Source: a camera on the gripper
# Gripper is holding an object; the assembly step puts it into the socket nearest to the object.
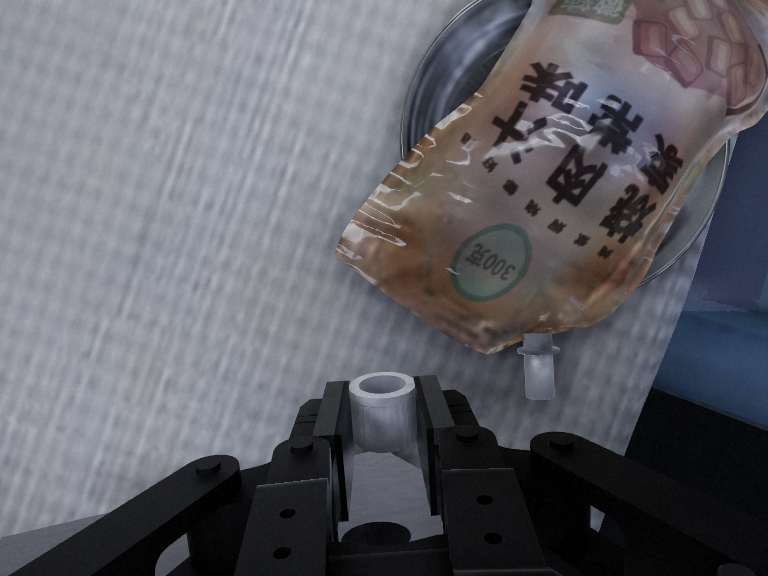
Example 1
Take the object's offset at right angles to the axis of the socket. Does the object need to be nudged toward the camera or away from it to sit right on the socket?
Toward it
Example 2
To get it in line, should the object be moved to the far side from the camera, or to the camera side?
To the camera side, 3.3 mm.
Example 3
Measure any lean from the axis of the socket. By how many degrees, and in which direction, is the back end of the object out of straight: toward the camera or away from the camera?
12°, toward the camera
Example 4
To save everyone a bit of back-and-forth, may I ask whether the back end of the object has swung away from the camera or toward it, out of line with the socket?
Toward
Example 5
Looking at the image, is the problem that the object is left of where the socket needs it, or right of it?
It's right of it.
